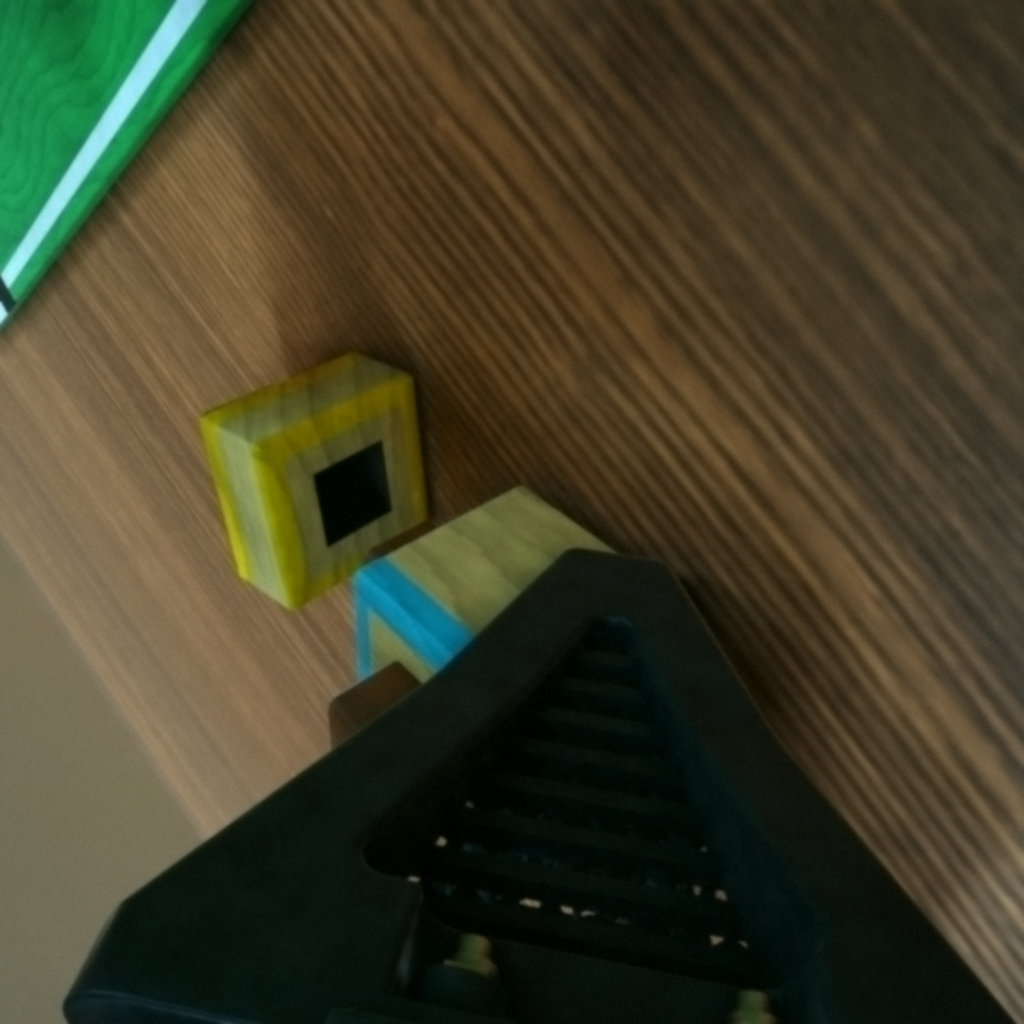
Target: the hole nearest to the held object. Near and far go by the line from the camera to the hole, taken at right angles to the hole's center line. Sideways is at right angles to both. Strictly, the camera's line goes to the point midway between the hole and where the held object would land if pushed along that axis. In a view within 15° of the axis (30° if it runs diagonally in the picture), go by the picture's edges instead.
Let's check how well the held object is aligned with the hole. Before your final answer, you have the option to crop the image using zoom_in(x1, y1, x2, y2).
zoom_in(220, 400, 530, 710)
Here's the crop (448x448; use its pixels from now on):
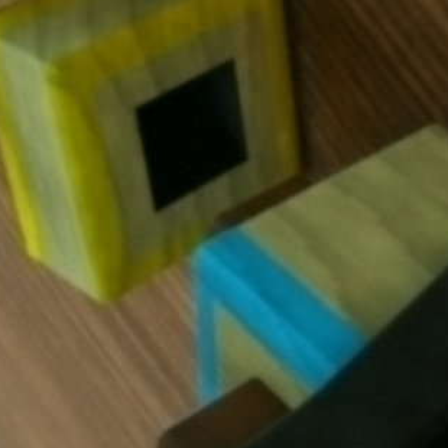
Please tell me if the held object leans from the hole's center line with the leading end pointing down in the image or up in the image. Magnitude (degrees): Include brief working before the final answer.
Leading end at (250, 233)
10 mm back along its center line: (308, 282)
If it were straight, that would be at (312, 268)
The difference has a component of 14.6 px down in the image
At about 9.46 px/mm, that's 14.6 / 9.46 = 1.5 mm
Its back end leans asin(1.5 / 10) = 9° that way, so its leading end points up in the image
So: 9 degrees up
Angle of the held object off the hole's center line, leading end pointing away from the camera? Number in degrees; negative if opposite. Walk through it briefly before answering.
If it were straight, the held object would be seen about 49° from end-on
It's seen about 54° from end-on
Its back end leans 54 - 49 = 5° away from the camera, so its leading end points towards the camera
So: -5
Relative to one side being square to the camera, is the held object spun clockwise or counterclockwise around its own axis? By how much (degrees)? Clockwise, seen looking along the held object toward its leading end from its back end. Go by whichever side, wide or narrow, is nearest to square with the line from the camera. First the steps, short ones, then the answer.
Across its leading end, its midline runs from (200, 259) to (298, 207)
Square to the camera, that would run from (209, 279) to (291, 187)
So it's rolled about 33° clockwise
So: 33 degrees clockwise
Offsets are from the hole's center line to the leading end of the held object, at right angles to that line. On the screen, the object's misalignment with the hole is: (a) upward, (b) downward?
(b) downward
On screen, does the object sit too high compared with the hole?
No
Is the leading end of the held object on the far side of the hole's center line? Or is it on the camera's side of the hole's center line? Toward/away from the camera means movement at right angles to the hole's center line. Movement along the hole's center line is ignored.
Far side
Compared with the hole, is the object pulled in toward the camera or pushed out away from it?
Pushed out
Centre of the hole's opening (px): (194, 135)
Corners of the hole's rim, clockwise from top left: (133, 107), (234, 56), (249, 160), (154, 215)
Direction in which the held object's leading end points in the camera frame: [-0.68, -0.50, 0.53]
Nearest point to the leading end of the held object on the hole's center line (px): (255, 167)
